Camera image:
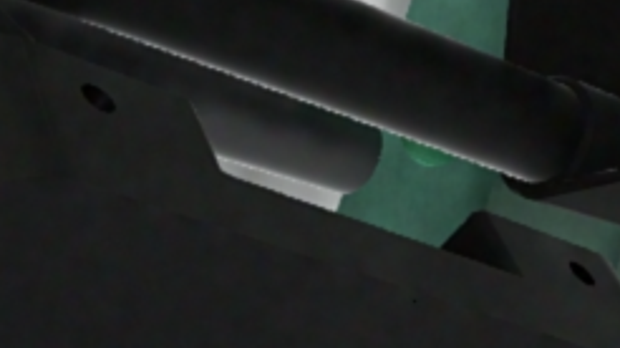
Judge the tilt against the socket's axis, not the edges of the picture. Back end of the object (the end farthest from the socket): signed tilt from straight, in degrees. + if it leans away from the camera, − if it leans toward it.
-3°

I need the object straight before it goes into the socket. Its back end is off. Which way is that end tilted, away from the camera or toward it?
Toward the camera.

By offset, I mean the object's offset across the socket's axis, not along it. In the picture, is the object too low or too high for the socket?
It's too low in the picture.

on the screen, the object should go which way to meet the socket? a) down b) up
b
